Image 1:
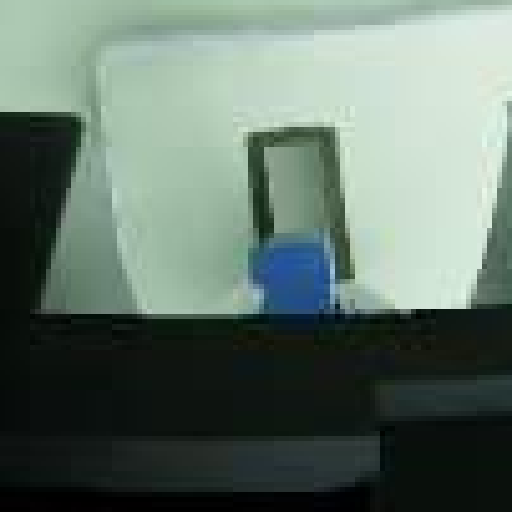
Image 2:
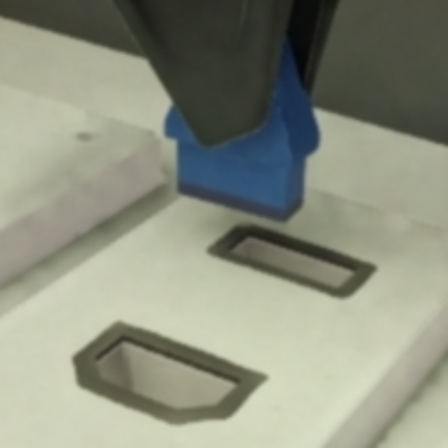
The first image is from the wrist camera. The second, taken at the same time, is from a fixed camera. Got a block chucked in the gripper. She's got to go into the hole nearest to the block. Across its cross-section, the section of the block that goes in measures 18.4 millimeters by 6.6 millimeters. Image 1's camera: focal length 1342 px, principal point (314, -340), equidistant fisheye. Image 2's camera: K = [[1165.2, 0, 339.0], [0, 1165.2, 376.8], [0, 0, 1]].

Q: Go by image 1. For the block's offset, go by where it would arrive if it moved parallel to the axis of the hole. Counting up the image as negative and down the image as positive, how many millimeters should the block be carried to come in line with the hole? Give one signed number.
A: -10.3 mm

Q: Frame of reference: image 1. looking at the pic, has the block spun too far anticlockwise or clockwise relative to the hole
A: anticlockwise

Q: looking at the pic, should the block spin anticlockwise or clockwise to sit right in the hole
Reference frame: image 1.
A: clockwise

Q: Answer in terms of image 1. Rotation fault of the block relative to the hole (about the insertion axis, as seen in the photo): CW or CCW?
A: CCW

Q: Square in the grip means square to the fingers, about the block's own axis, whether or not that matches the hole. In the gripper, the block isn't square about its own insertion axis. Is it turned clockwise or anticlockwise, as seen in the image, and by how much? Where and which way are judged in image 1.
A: anticlockwise, 7°
